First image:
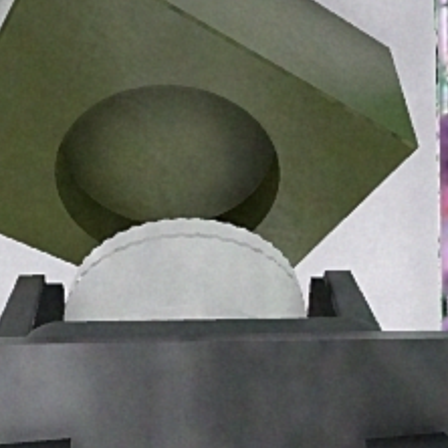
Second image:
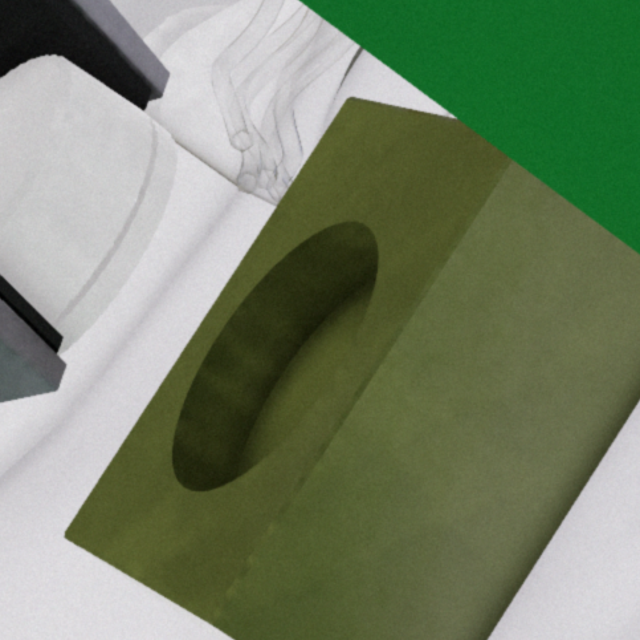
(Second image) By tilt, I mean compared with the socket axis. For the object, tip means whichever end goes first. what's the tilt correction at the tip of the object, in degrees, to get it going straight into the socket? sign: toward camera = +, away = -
+2°
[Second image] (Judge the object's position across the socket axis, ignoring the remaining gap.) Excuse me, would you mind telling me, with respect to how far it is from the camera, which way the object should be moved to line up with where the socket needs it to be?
Farther from the camera
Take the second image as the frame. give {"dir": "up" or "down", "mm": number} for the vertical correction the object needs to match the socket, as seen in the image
{"dir": "up", "mm": 3.2}
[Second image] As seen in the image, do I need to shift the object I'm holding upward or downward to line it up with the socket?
upward
